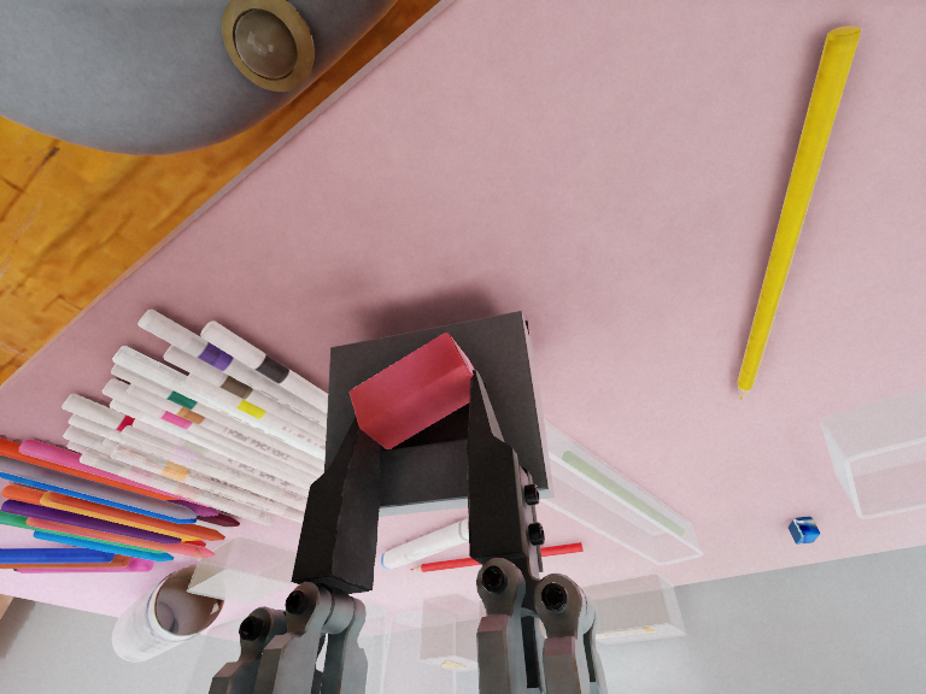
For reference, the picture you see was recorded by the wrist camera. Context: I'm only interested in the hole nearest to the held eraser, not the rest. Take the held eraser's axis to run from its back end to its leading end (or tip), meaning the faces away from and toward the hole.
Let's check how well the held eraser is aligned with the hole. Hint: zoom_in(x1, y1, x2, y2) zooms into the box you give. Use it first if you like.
zoom_in(270, 320, 550, 600)
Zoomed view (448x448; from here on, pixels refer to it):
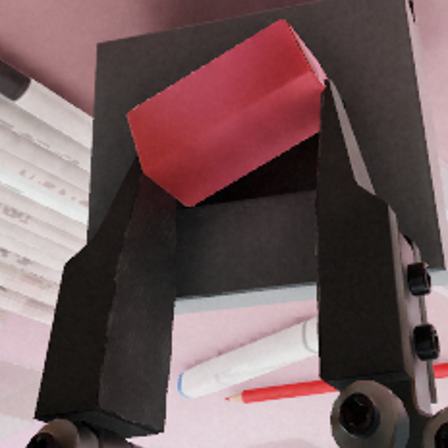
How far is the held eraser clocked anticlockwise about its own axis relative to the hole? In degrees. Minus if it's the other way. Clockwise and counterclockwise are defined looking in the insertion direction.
22
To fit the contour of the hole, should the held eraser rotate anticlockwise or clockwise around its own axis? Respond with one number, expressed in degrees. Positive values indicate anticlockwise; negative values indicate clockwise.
-22
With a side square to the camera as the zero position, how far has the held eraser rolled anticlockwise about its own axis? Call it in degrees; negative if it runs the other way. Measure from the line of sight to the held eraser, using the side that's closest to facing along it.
-19
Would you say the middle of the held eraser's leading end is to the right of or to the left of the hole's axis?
Right
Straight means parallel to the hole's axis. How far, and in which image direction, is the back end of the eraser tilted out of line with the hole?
7° to the left
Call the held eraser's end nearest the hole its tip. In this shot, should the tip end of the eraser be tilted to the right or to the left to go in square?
It should be tilted to the left.
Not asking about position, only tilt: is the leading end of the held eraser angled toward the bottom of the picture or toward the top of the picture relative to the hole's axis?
Down
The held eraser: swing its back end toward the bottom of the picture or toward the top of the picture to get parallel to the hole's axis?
Down
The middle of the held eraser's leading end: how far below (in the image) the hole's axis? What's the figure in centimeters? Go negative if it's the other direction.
-0.2
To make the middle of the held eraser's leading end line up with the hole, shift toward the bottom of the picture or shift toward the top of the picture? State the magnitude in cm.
Down, 0.2 cm
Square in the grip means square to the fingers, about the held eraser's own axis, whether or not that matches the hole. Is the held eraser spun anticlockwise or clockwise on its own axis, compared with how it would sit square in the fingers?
Anticlockwise
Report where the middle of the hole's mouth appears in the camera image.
(252, 152)
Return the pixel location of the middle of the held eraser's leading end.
(255, 135)
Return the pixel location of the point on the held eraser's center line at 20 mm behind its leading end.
(213, 94)
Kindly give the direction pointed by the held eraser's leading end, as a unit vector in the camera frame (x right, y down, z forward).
[0.37, 0.50, 0.78]
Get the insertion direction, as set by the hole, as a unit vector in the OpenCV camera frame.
[0.25, 0.40, 0.88]
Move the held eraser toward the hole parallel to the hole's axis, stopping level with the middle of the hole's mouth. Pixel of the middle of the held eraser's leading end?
(265, 143)
